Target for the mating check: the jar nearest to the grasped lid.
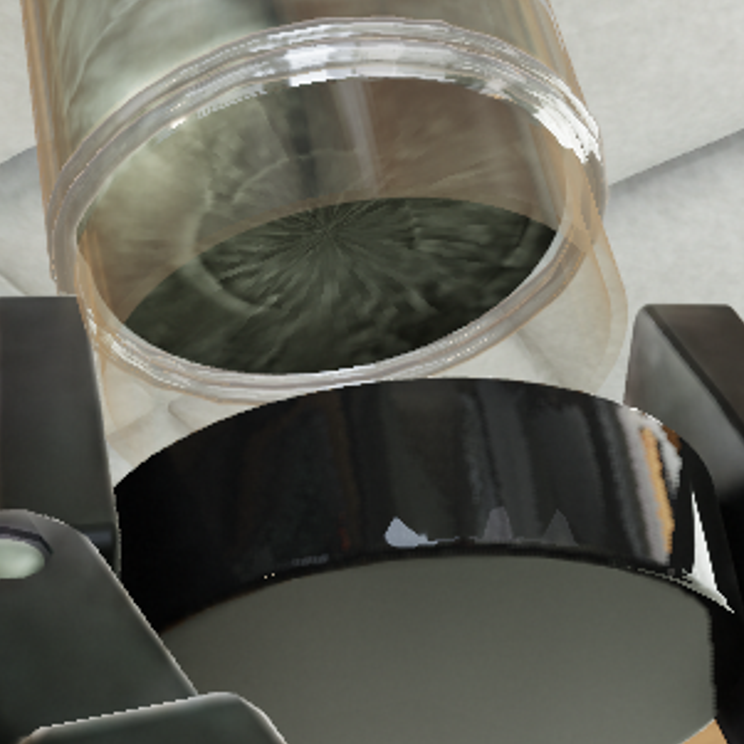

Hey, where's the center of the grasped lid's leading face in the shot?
[394, 539]

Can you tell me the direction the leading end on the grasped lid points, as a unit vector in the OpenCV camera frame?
[-0.02, -0.77, 0.64]

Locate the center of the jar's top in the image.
[357, 364]

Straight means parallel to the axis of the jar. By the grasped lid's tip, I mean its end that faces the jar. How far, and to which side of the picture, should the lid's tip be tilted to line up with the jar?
4° to the left

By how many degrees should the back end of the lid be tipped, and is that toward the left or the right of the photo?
4°, toward the right.

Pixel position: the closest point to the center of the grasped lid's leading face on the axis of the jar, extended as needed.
[388, 499]

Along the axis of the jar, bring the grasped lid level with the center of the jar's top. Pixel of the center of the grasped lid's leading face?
[364, 405]

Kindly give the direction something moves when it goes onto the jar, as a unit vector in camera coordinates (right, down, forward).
[-0.08, -0.72, 0.69]

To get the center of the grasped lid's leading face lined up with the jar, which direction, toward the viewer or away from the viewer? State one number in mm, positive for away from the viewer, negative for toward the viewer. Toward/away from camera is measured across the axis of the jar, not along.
-5.5

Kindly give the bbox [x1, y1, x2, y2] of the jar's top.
[86, 188, 627, 512]

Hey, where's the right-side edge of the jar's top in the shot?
[630, 307]

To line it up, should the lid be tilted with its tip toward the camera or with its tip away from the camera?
Tilt it 3° with its tip away from the camera.

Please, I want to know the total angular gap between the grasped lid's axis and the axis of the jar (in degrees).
5
